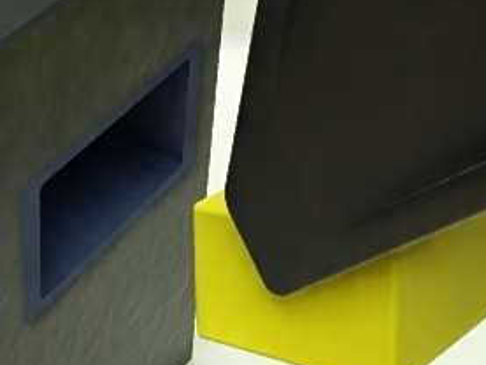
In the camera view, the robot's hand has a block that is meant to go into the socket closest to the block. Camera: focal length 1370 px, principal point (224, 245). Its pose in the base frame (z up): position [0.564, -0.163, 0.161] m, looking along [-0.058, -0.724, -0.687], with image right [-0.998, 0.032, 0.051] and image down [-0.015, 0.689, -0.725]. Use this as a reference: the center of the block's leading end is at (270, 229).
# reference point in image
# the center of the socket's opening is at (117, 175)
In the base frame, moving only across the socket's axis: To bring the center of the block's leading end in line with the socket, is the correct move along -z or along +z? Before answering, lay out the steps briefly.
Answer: Move toward the bottom of the picture ≈ 1.1 mm, along [0.37, 0.61, -0.70]
Move to the far side ≈ -2.8 mm, along [-0.37, -0.60, -0.71]
z: 1.1 × -0.7 + -2.8 × -0.71 = 1.2 mm
Final answer: +z
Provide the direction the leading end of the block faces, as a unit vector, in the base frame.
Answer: [0.79, -0.56, -0.27]
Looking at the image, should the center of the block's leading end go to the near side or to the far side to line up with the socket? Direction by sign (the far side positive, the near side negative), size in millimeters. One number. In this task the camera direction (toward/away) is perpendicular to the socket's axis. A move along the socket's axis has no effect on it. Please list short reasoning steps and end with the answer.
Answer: Leading end at (270, 229), socket at (117, 175)
Gap along the axis ≈ 19.4 mm
Pushed straight in, it lands at (130, 170)
Its miss has a component of 9.5 px to the far side
Scale that way ≈ 3.44 px/mm
Offset = 9.5 / 3.44 = 2.8 mm
Final answer: -2.8
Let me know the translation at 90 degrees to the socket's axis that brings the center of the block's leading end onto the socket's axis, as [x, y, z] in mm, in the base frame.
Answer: [1.5, 2.4, 1.2]
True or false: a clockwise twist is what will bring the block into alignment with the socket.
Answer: False
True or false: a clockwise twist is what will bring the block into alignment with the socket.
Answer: False
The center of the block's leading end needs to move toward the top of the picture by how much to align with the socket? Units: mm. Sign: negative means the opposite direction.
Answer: -1.1
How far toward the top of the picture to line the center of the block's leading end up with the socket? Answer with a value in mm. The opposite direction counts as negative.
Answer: -1.1
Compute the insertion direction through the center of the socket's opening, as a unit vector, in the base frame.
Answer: [0.85, -0.53, 0.00]
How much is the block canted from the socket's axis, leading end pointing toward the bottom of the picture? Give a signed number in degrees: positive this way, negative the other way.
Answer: 8
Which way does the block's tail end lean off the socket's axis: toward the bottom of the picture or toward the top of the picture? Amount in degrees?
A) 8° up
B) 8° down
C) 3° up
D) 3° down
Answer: A
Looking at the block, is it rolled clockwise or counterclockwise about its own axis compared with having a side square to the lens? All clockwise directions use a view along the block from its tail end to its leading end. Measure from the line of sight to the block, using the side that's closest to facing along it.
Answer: Counterclockwise
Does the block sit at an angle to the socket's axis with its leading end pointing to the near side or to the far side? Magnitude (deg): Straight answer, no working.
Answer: 14° to the far side
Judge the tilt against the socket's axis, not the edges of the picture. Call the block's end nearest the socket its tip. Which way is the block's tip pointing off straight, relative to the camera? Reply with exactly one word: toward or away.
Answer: away
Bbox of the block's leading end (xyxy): [189, 131, 339, 339]
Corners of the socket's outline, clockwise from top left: (39, 187), (190, 56), (181, 165), (40, 301)
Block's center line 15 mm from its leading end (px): (383, 255)
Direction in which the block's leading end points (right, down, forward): [-0.82, -0.20, 0.54]
